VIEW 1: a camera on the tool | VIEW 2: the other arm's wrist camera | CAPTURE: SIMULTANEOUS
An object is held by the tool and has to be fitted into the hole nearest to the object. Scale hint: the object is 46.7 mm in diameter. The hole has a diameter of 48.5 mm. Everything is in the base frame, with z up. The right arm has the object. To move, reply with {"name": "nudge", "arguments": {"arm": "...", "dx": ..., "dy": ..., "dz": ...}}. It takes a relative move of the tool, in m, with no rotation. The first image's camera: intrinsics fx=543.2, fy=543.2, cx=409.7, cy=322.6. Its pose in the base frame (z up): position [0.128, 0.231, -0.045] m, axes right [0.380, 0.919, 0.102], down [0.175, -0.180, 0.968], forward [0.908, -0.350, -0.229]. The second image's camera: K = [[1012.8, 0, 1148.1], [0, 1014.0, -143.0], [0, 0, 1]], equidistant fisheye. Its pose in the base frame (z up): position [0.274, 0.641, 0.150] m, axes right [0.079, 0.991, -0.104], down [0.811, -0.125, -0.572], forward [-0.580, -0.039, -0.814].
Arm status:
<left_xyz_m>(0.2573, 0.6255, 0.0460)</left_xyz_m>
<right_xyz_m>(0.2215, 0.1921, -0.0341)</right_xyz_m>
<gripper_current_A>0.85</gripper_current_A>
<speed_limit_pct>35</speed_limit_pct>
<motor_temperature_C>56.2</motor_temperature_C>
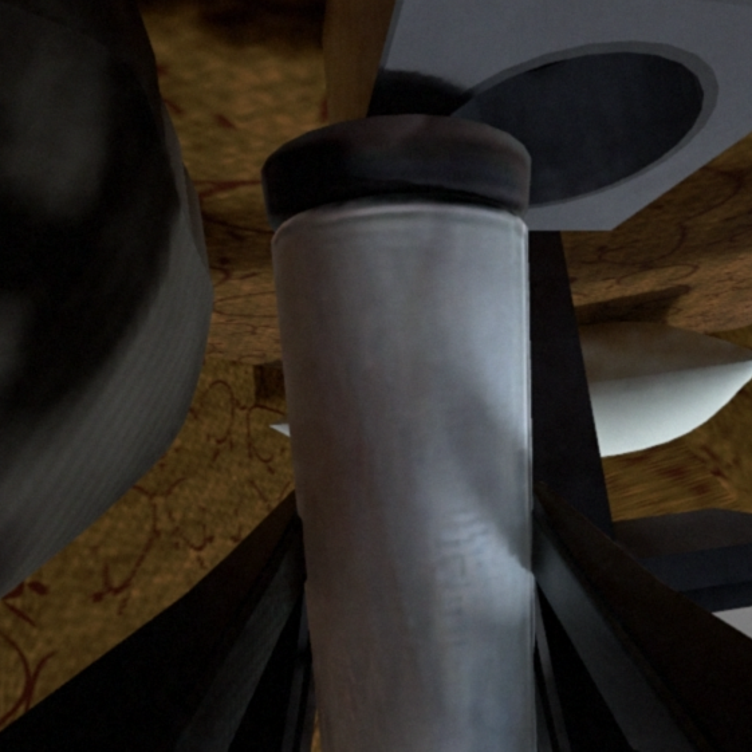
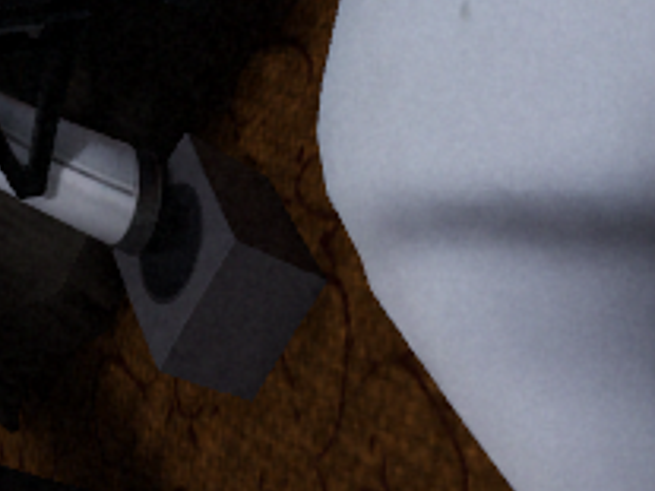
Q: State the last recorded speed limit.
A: 35%
